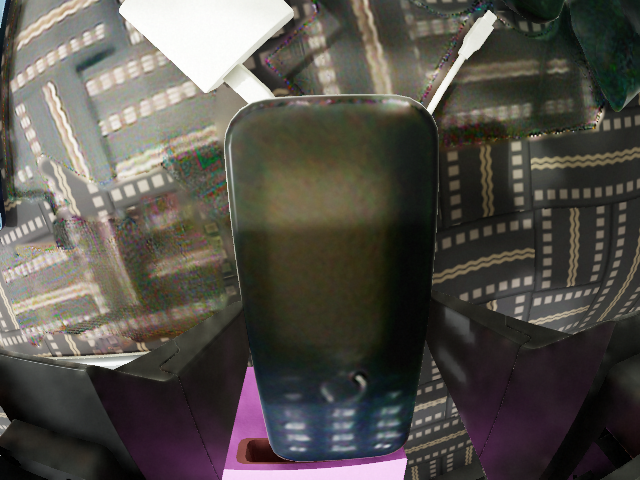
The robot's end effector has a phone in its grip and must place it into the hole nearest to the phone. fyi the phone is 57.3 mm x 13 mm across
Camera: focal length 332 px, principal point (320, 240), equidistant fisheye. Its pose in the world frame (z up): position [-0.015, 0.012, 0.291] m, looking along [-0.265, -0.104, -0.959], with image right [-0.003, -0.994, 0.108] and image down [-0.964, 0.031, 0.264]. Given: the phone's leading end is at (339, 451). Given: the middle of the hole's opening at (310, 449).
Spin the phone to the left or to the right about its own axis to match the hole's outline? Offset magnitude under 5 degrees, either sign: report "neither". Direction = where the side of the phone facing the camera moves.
neither
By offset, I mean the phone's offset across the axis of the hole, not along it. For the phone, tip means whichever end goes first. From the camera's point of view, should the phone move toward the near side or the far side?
Toward the far side.
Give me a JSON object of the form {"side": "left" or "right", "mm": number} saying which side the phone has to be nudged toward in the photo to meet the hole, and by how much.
{"side": "left", "mm": 12.4}
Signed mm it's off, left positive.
-12.4 mm
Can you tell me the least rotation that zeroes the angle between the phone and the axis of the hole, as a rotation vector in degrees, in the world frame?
[0, 2, 1]
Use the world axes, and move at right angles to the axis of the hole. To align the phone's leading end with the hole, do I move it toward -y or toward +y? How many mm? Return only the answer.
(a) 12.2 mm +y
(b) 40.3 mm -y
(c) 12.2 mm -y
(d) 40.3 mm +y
a
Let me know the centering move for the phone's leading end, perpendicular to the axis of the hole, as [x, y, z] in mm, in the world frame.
[-0.7, 12.2, -3.7]
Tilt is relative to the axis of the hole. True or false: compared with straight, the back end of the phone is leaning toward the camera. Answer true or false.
true
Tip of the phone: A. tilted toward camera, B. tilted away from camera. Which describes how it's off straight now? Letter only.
B
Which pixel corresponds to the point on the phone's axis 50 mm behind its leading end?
(338, 367)
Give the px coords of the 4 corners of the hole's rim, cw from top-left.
(247, 439), (373, 431), (378, 454), (244, 462)
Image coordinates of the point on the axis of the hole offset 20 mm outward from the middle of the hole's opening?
(307, 420)
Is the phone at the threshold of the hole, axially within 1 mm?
Yes
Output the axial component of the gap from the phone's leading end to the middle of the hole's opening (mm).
0.6 mm
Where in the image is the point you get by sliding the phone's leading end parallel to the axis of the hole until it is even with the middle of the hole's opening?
(339, 452)
